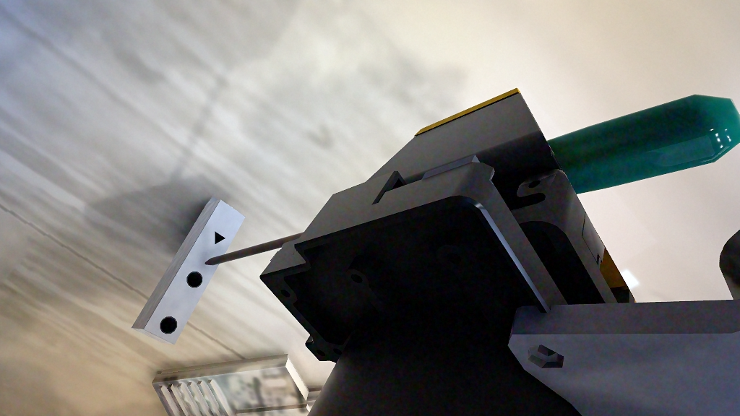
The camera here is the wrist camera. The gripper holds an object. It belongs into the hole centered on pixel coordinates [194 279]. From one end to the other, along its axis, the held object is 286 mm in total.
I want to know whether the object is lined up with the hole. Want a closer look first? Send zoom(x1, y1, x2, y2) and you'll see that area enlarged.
zoom(160, 220, 260, 320)
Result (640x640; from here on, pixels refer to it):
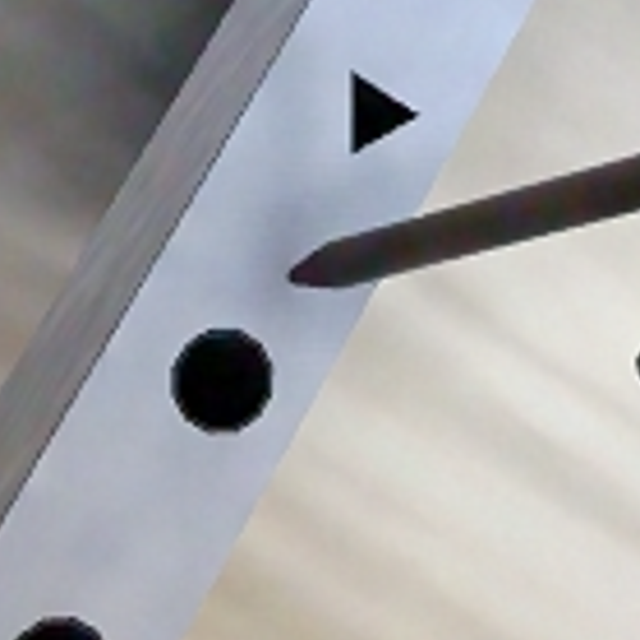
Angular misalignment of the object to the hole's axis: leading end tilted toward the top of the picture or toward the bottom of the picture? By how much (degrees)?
Down, 3°
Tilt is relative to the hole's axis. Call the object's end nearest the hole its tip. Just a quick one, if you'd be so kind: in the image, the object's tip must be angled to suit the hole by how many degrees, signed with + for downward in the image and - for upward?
-3°
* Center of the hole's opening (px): (223, 380)
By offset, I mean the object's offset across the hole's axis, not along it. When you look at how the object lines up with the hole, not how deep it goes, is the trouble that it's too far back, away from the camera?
Yes
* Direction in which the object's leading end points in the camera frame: [-0.72, 0.21, 0.66]
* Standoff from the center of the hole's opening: 0.0012 m
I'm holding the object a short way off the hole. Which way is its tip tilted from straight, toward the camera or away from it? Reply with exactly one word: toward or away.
toward
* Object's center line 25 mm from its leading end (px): (420, 241)
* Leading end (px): (291, 277)
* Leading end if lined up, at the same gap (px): (227, 380)
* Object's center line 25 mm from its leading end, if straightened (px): (399, 260)
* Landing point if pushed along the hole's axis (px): (286, 278)
